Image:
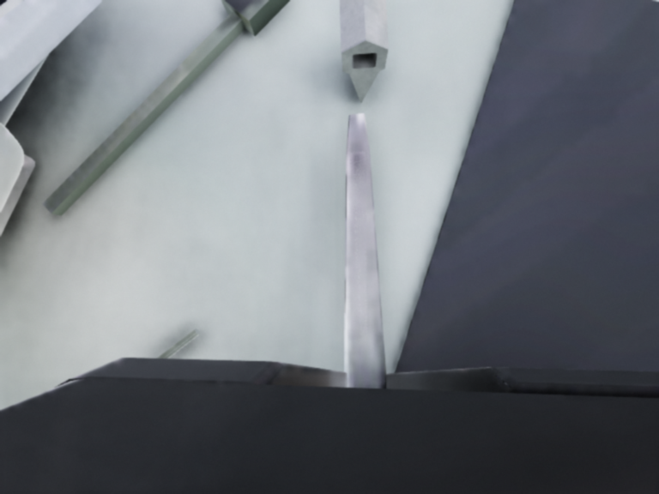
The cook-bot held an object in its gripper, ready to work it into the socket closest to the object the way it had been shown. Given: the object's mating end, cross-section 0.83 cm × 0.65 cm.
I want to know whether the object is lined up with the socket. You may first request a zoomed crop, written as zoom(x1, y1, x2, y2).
zoom(250, 10, 420, 180)
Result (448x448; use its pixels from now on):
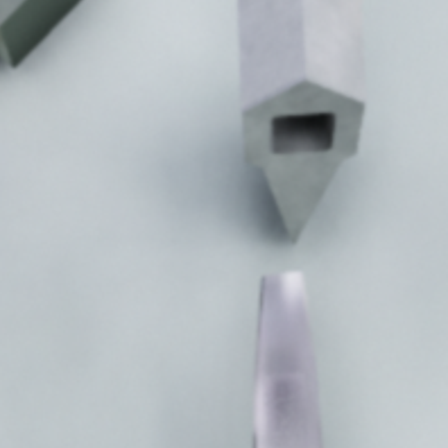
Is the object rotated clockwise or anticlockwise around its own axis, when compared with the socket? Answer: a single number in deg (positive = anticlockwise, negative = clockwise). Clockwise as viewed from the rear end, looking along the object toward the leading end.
4
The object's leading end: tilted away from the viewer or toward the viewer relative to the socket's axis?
away
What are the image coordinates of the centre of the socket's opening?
[301, 134]
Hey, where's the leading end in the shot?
[282, 283]
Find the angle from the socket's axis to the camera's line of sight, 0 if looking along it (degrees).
51
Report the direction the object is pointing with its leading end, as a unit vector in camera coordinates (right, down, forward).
[-0.01, -0.98, 0.21]
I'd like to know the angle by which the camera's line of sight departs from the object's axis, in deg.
55
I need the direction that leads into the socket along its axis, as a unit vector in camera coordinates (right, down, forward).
[-0.03, -0.99, 0.12]
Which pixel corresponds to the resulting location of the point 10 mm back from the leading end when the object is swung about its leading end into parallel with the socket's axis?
[285, 350]
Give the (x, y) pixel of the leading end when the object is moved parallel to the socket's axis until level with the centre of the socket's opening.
[276, 136]
